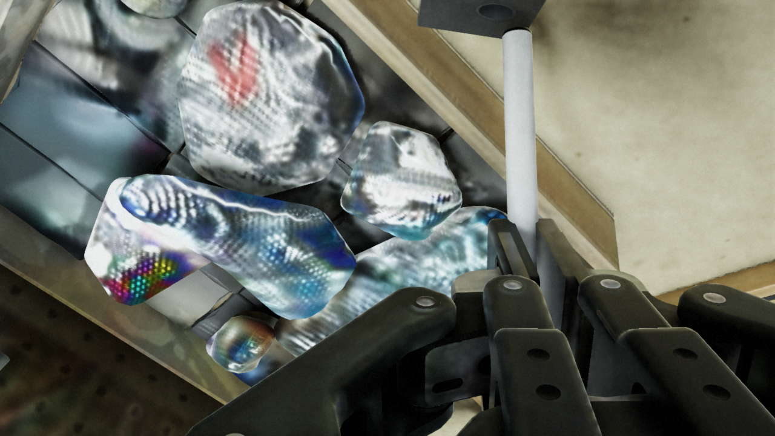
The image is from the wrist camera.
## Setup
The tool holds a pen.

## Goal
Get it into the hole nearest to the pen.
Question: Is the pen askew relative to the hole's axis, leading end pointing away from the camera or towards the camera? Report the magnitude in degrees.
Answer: away, 1°

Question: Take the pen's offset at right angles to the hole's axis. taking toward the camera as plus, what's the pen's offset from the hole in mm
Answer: -4.1 mm

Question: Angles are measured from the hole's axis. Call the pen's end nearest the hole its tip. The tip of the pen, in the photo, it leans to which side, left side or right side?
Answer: left

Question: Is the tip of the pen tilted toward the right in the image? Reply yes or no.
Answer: no

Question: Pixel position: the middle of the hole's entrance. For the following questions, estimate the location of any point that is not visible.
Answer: (495, 11)

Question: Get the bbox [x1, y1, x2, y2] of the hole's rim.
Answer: [478, 4, 513, 19]

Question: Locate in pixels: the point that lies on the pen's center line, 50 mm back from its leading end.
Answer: (522, 210)

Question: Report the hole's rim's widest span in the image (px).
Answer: 34 px

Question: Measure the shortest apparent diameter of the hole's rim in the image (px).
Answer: 14 px

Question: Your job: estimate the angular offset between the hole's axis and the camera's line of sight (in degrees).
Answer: 67°

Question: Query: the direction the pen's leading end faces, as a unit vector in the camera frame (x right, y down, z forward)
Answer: [-0.01, -0.99, 0.10]

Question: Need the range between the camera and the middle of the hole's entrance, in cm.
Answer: 17.6 cm

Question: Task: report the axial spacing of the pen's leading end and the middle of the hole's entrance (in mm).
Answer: 3.3 mm

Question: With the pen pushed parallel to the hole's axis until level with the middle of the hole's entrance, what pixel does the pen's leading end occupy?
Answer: (518, 20)

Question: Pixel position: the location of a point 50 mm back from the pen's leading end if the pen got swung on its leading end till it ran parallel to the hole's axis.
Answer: (491, 208)
